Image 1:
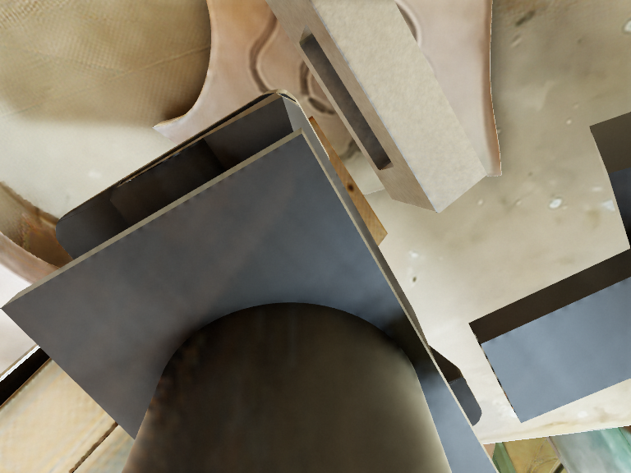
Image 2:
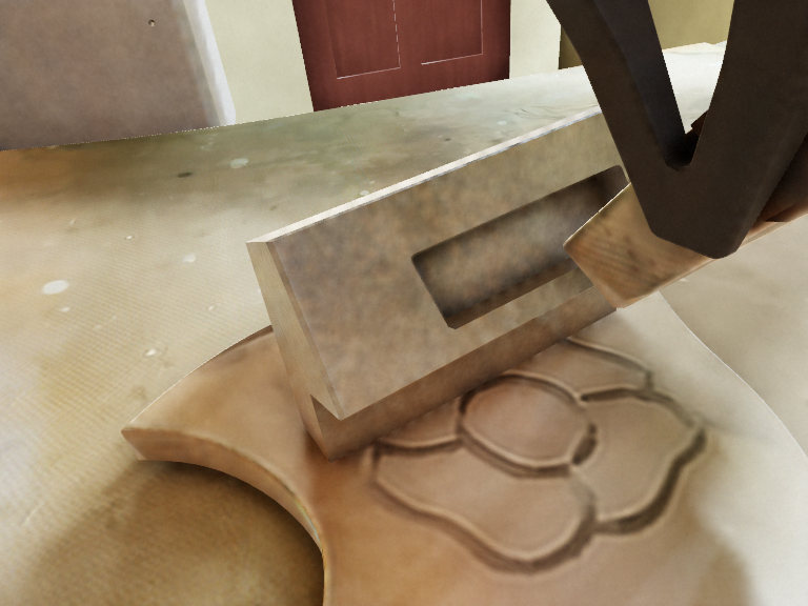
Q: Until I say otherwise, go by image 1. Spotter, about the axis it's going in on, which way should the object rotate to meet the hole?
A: Counterclockwise
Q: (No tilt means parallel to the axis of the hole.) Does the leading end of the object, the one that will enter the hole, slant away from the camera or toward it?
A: away
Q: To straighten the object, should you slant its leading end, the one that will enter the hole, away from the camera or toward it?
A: toward
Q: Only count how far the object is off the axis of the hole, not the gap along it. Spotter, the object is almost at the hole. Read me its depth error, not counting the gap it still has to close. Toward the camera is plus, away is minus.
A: -13.5 mm
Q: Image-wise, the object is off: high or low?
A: Low
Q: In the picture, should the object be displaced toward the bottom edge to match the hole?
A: No
